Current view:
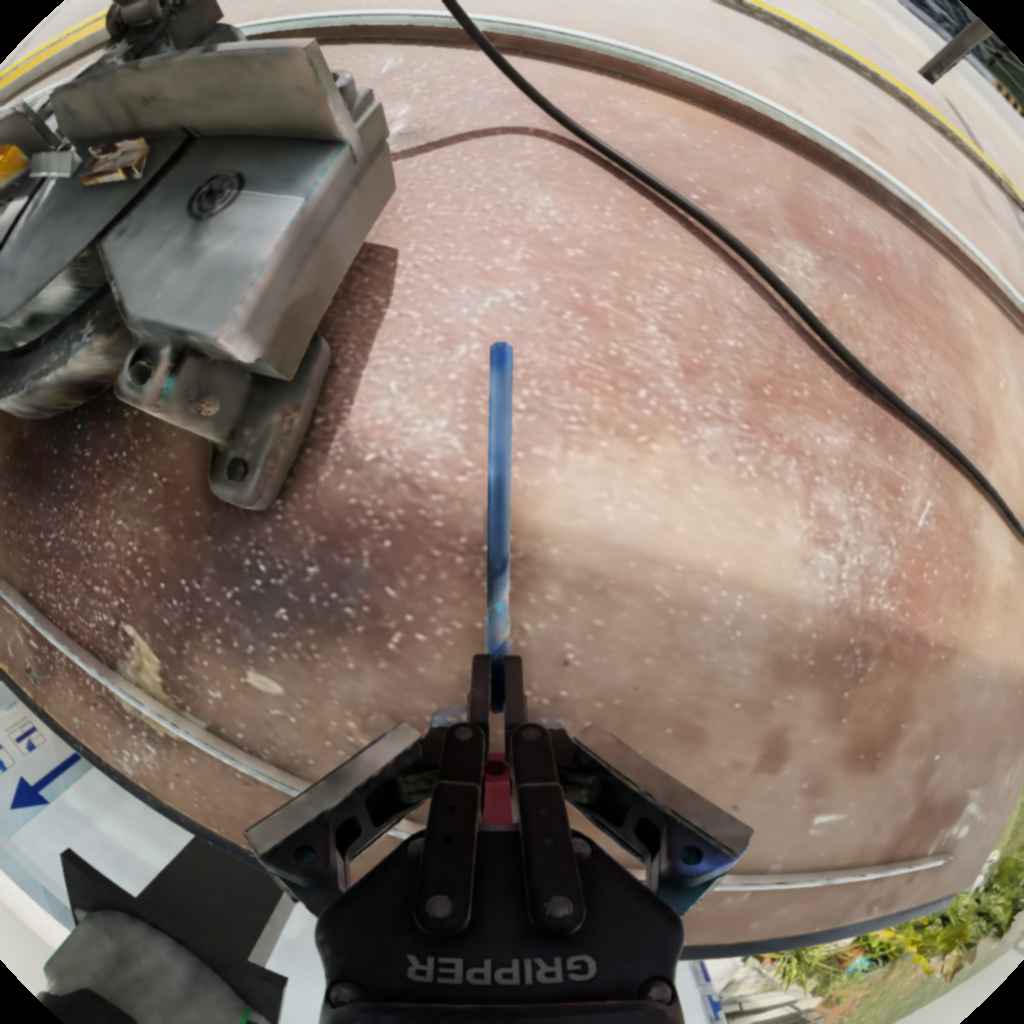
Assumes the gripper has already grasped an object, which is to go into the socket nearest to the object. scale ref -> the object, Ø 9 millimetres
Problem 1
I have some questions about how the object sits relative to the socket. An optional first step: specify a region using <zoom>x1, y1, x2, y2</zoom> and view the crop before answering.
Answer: <zoom>420, 600, 620, 800</zoom>
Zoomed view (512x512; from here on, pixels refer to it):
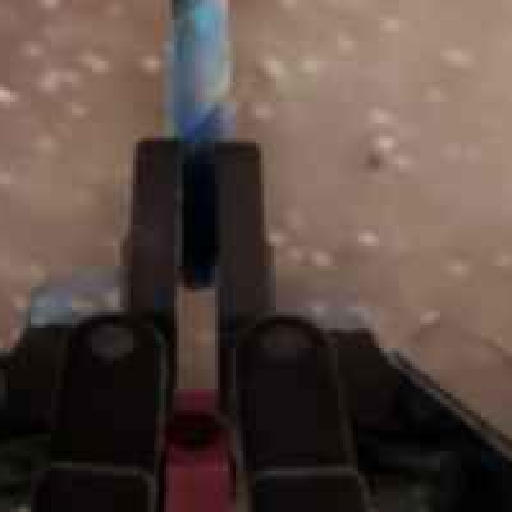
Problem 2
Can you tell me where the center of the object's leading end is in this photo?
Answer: (197, 284)
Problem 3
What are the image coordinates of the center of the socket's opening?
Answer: (191, 430)
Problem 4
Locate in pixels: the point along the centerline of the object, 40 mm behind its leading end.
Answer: (199, 53)
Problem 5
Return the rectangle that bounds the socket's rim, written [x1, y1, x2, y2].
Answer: [160, 410, 223, 450]
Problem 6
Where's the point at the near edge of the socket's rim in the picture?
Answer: (191, 450)
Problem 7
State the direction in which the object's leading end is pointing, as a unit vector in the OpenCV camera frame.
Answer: [-0.02, 0.99, 0.16]
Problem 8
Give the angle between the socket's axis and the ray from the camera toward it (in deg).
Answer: 48°
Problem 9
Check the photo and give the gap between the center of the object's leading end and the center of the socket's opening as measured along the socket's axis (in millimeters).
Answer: 32.8 mm
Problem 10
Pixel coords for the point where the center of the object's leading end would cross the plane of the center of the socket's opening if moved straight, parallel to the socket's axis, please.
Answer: (195, 437)
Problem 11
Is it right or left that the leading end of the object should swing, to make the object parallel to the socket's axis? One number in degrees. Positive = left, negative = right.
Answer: 0
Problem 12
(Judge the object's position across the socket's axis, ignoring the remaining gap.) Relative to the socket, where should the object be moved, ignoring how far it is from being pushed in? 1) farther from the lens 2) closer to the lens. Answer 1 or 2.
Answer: 1
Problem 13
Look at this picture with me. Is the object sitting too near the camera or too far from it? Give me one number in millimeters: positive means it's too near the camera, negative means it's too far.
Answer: +1.9 mm
